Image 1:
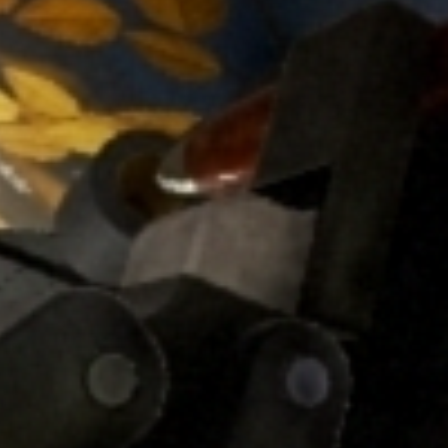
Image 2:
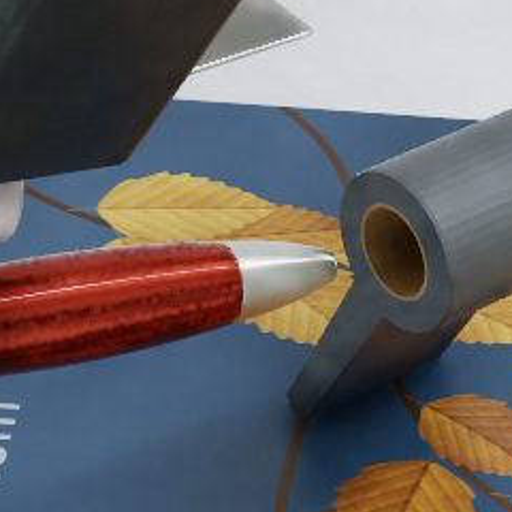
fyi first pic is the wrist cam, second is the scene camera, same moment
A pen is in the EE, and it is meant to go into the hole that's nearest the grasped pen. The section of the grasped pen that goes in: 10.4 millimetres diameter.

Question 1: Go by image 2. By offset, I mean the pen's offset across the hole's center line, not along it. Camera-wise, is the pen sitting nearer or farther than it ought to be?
nearer

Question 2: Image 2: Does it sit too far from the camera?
No.

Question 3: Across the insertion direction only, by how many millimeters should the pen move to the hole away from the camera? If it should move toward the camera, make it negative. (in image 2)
+2.0 mm

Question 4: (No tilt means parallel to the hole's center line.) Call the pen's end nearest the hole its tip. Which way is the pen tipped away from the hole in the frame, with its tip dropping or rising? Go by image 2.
dropping

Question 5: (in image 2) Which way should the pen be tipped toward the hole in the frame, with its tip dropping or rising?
rising

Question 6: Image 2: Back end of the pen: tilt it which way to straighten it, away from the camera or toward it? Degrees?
Toward the camera, 2°

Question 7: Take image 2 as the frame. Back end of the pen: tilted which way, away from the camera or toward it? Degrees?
Away from the camera, 2°

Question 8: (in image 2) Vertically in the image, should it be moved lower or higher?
Lower
